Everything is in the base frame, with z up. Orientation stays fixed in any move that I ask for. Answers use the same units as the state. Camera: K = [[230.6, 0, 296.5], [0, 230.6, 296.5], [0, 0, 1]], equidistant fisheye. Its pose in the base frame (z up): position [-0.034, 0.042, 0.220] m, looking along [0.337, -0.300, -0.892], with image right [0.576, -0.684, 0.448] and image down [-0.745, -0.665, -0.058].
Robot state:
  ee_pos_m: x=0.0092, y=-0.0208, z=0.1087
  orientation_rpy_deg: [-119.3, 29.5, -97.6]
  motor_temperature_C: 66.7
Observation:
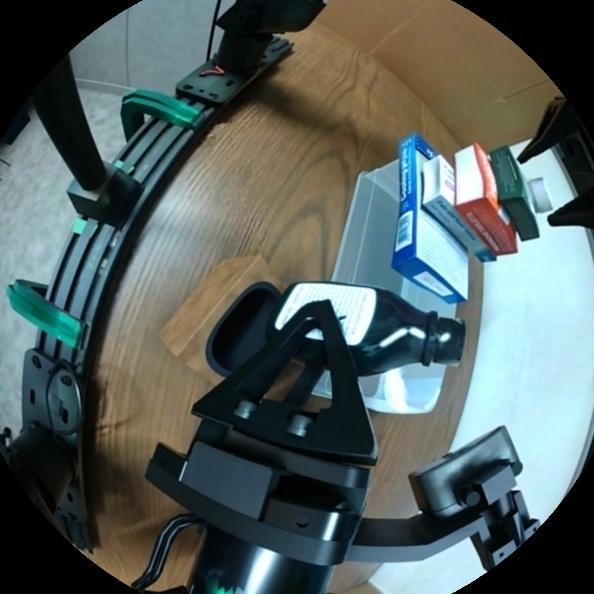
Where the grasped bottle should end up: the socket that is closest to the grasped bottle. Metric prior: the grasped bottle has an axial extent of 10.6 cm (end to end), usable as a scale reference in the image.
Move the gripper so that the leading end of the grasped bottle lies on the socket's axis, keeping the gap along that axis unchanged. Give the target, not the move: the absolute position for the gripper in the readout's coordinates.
x=-0.0116, y=-0.0105, z=0.1144
